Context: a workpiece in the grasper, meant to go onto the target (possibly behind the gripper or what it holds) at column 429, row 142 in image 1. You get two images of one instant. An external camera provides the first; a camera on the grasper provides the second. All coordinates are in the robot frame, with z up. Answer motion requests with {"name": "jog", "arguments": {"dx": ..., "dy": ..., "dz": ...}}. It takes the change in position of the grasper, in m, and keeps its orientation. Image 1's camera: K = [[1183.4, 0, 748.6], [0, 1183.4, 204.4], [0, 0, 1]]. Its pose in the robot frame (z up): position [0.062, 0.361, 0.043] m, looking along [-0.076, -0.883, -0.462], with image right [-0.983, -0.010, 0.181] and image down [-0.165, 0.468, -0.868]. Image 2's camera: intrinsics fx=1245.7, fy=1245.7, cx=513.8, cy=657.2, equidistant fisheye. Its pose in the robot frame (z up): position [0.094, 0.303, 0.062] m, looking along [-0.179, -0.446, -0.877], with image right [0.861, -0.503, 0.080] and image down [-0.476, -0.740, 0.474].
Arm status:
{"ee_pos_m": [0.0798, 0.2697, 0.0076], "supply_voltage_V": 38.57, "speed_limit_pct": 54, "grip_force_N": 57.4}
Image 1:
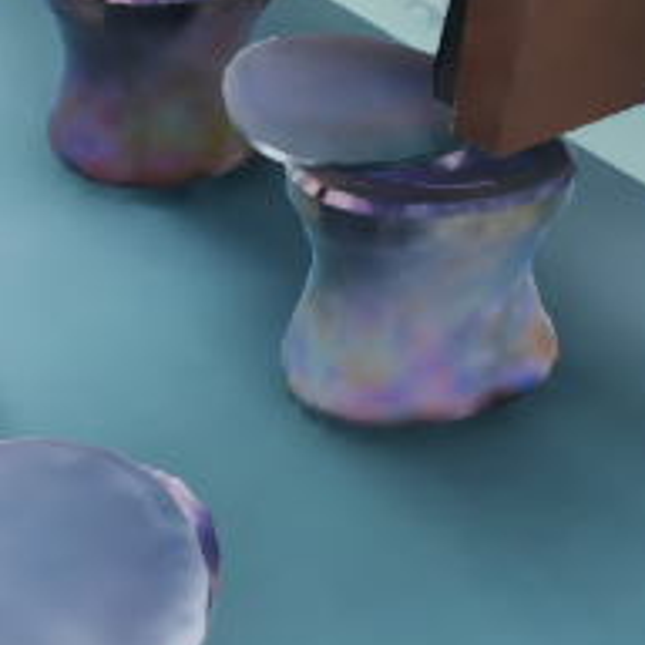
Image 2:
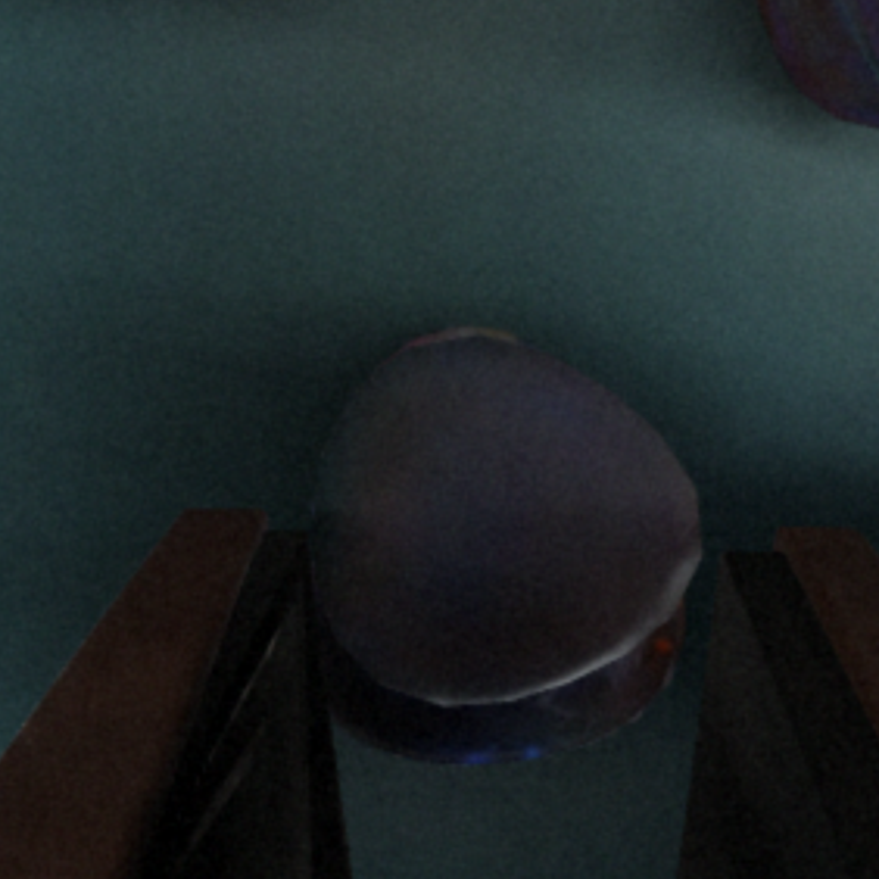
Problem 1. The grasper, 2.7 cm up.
{"name": "jog", "arguments": {"dx": 0.0000, "dy": 0.0000, "dz": 0.0270}}
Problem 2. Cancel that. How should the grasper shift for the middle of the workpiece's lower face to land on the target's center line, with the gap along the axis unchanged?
{"name": "jog", "arguments": {"dx": -0.0039, "dy": -0.0068, "dz": 0.0000}}
